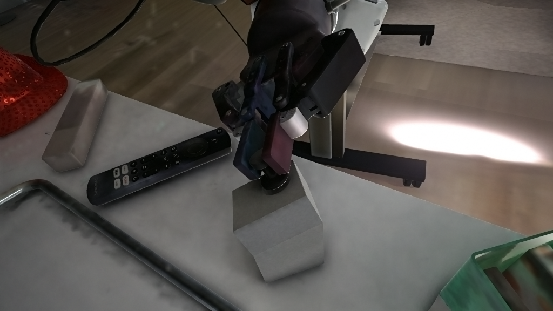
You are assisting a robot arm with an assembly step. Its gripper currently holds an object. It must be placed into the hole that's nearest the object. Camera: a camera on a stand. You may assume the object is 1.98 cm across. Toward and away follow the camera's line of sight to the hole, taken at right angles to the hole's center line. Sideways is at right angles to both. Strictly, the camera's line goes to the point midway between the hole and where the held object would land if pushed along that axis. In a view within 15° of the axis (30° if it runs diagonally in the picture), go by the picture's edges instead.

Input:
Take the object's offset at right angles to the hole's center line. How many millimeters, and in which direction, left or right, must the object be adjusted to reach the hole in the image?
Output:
1.1 mm, left
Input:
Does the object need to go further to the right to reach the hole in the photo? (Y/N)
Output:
N
